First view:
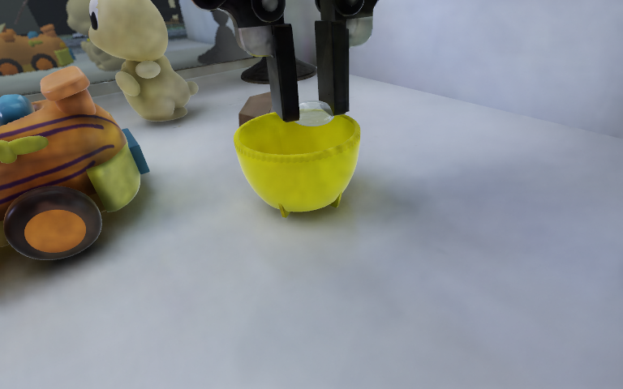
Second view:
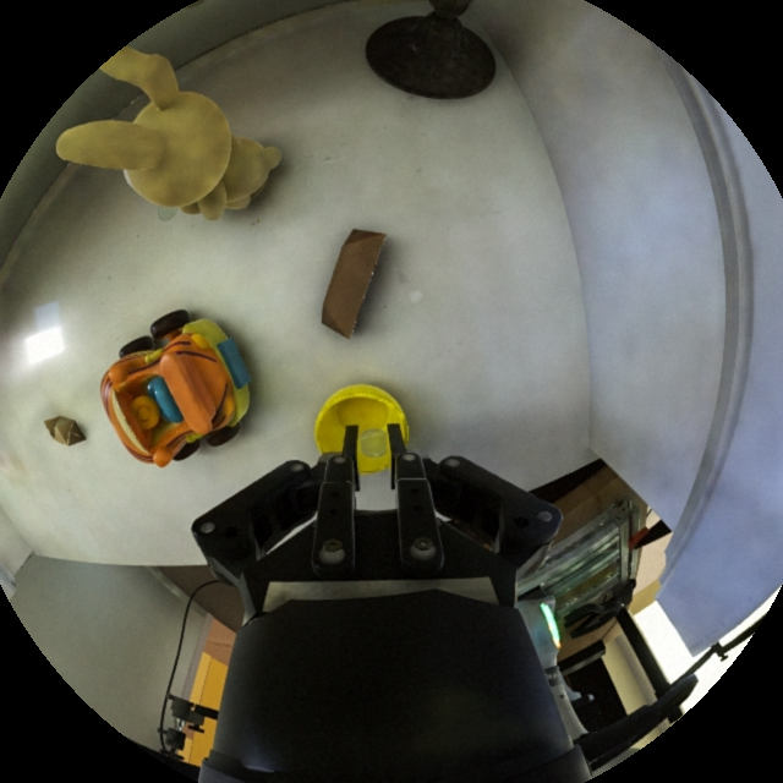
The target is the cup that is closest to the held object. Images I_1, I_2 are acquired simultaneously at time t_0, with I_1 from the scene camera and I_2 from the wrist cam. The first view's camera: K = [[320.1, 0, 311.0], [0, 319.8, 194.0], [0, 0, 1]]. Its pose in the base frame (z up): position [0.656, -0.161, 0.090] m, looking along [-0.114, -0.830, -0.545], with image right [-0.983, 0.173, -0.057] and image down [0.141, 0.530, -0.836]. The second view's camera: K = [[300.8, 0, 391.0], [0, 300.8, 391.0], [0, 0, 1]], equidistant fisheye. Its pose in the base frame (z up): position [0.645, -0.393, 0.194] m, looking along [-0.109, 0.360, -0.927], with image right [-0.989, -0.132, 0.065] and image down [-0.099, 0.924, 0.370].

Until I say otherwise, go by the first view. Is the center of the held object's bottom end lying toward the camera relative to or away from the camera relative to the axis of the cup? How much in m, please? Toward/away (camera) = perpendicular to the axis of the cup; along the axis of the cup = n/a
Away, 0.001 m
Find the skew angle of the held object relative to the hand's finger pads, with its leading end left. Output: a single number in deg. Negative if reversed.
1
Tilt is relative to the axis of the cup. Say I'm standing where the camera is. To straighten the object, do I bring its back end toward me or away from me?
Away
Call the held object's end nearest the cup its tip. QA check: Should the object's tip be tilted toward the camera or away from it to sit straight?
The tip should be tilted 4° toward the camera.
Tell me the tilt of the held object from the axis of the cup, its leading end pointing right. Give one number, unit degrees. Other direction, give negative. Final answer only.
-2
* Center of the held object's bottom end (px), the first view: [312, 118]
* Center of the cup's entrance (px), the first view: [296, 128]
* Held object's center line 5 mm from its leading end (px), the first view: [312, 108]
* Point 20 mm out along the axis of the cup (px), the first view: [292, 84]
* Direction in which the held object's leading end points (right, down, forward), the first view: [0.03, 0.79, 0.61]
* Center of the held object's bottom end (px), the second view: [374, 440]
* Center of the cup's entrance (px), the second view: [361, 437]
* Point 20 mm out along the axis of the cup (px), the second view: [360, 455]
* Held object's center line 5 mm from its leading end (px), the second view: [374, 445]
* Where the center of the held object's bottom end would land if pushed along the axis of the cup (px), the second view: [374, 437]
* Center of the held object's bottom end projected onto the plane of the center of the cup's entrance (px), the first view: [313, 126]
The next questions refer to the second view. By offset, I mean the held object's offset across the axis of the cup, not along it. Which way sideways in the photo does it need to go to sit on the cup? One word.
left
